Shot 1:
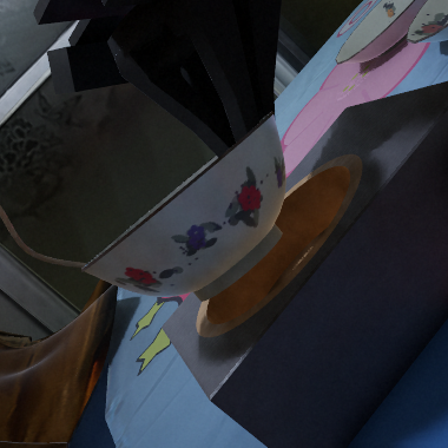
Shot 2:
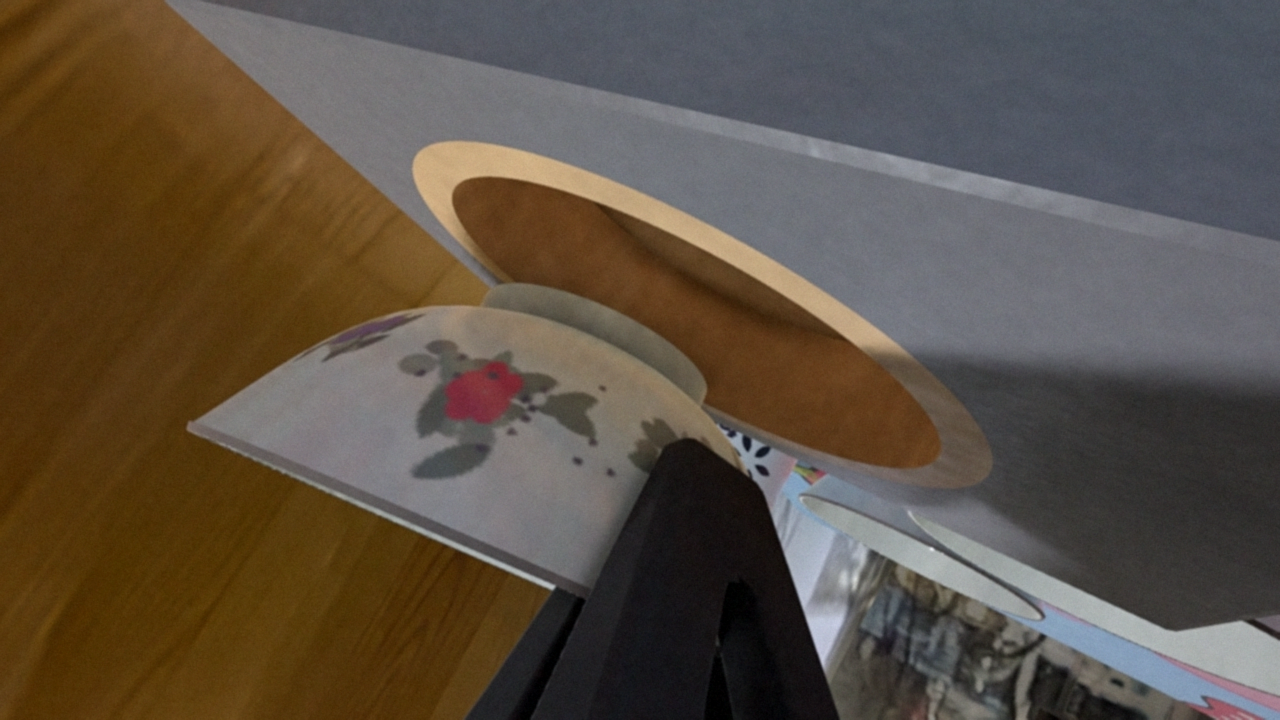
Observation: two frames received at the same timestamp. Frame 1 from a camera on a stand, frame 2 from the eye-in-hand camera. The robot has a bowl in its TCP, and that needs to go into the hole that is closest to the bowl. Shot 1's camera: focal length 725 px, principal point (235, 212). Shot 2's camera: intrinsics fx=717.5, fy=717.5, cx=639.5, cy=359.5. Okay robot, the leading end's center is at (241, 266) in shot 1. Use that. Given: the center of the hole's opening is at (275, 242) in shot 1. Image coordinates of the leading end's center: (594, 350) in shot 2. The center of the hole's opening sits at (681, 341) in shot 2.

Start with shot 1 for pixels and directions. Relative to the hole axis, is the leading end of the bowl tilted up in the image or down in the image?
Down

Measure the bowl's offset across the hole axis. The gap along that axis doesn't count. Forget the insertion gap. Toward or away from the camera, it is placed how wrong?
Too much toward the camera

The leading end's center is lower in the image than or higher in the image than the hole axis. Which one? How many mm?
Lower, 15 mm

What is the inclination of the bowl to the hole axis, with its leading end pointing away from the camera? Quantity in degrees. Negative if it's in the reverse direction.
-6

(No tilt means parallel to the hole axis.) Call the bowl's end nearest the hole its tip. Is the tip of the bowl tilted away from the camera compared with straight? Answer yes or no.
no

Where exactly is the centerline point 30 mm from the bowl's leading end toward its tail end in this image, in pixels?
(189, 204)

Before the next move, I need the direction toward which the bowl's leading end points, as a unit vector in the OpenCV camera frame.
[0.64, 0.77, 0.09]

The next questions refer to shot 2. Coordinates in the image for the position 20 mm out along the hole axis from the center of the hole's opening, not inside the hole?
(616, 457)

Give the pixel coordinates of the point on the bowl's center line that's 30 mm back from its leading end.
(516, 519)

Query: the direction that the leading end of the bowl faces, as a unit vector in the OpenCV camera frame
[0.37, -0.87, 0.33]

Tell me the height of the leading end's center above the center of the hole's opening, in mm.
6 mm

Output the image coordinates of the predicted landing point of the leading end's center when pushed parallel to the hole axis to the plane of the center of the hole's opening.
(611, 321)

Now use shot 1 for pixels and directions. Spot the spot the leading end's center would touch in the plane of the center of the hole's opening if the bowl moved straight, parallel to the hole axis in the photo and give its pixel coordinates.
(252, 275)
